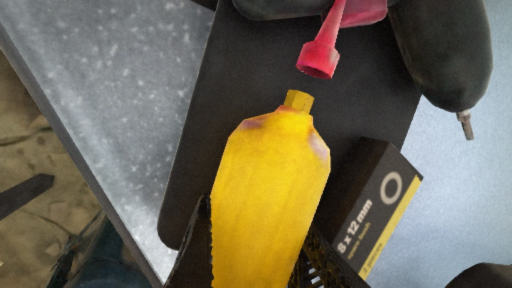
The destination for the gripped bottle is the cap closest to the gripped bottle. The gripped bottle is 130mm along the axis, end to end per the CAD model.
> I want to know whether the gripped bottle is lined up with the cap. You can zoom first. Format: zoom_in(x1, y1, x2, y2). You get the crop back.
zoom_in(210, 50, 380, 220)
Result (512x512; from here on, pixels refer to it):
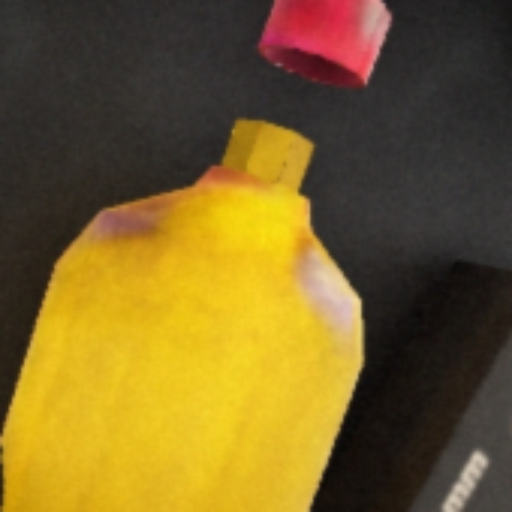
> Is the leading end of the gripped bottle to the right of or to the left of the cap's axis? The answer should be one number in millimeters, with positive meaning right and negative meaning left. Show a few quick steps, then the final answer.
Leading end at [273, 135], cap at [311, 65]
Gap along the axis ≈ 13.1 mm
Pushed straight in, it lands at [302, 65]
Its miss has a component of 8.8 px left
Scale that way ≈ 5.71 px/mm
Offset = 8.8 / 5.71 = 1.5 mm
So: -1.5
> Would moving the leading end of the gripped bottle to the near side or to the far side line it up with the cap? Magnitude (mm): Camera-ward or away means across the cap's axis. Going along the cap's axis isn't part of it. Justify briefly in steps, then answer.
Leading end at [273, 135], cap at [311, 65]
Gap along the axis ≈ 13.1 mm
Pushed straight in, it lands at [302, 65]
Its miss has a component of 2.6 px to the far side
Scale that way ≈ 1.36 px/mm
Offset = 2.6 / 1.36 = 1.9 mm
So: near side, 1.9 mm
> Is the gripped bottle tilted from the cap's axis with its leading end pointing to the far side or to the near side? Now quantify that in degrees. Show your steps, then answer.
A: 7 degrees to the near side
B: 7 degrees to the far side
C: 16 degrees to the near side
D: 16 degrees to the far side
Leading end at [273, 135]
50 mm back along its center line: [182, 395]
If it were straight, that would be at [171, 383]
The difference has a component of 8.7 px to the near side
At about 1.48 px/mm, that's 8.7 / 1.48 = 5.9 mm
Its rear end leans asin(5.9 / 50) = 7° that way, so its leading end points to the far side
So: B
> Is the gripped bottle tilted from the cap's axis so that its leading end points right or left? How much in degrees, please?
left, 3 degrees
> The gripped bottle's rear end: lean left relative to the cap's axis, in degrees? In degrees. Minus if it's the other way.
-3
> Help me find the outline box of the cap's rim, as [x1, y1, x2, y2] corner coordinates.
[266, 45, 358, 84]
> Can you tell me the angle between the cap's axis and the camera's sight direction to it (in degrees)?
77 degrees
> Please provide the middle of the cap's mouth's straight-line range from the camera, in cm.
12.6 cm
